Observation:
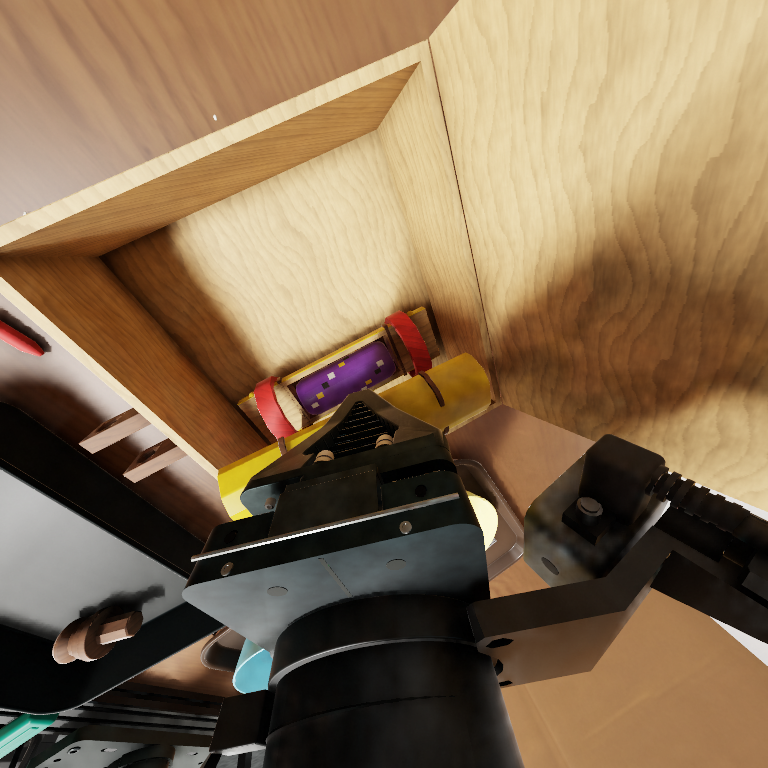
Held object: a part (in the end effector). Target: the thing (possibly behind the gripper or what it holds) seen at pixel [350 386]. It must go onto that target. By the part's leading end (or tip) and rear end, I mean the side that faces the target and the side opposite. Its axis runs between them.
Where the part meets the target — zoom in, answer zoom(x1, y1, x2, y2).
zoom(170, 240, 560, 630)
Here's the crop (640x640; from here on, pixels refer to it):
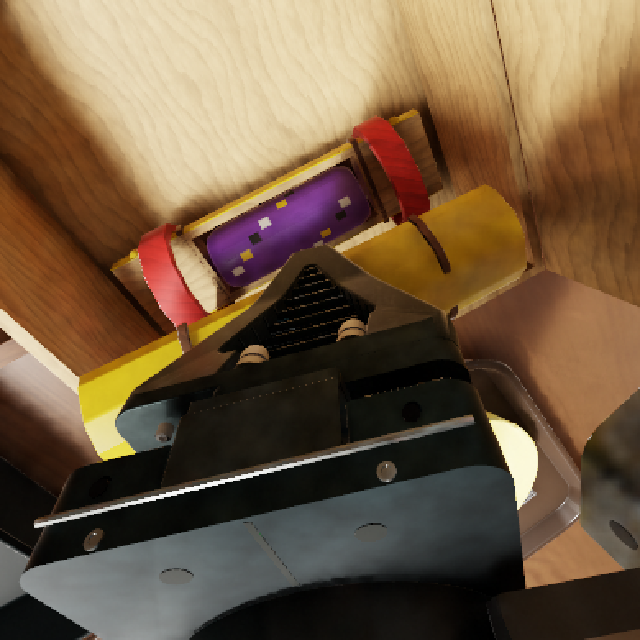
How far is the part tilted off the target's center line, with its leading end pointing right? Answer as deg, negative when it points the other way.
-6
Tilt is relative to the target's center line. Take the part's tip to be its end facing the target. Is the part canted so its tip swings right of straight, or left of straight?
Left
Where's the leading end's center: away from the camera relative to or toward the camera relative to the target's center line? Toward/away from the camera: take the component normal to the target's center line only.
Away
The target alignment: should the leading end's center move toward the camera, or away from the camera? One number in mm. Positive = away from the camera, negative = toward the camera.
-11.7
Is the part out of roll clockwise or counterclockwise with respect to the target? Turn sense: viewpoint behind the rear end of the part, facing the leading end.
Clockwise
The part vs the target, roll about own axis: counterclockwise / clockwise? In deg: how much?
Clockwise, 7 degrees
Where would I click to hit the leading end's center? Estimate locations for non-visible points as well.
x=322, y=314
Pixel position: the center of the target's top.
x=296, y=239
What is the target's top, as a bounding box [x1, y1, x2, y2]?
[228, 199, 362, 280]
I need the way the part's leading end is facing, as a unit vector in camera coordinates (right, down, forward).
[-0.39, -0.40, 0.83]
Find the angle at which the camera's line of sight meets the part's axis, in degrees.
39 degrees
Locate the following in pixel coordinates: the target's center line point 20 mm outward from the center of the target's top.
x=305, y=261
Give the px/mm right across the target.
2.3
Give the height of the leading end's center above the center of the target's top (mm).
40.1 mm
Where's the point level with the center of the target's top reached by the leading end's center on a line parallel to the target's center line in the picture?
x=301, y=263
